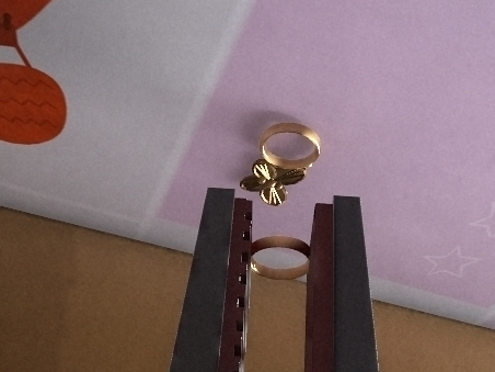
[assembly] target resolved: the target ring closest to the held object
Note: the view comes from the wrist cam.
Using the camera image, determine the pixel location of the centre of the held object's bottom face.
(278, 253)

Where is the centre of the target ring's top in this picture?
(291, 151)

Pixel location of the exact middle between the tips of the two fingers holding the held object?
(281, 245)

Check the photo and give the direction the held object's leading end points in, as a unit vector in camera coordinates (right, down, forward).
[0.01, -0.84, 0.54]

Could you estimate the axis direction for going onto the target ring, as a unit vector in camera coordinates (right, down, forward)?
[0.04, -0.84, 0.55]

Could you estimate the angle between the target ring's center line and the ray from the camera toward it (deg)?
50

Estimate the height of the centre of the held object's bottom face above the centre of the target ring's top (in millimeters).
24.3

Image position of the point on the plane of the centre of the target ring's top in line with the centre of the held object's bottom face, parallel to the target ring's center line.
(287, 152)

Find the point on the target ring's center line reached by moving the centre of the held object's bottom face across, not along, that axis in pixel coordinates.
(282, 252)

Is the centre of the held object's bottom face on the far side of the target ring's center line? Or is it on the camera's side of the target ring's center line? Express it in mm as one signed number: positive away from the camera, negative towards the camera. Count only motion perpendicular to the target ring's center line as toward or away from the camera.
+0.3

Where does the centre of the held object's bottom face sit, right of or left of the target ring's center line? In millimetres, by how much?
0.8 mm left

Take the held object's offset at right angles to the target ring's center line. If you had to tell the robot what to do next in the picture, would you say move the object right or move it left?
I'd say move it right.
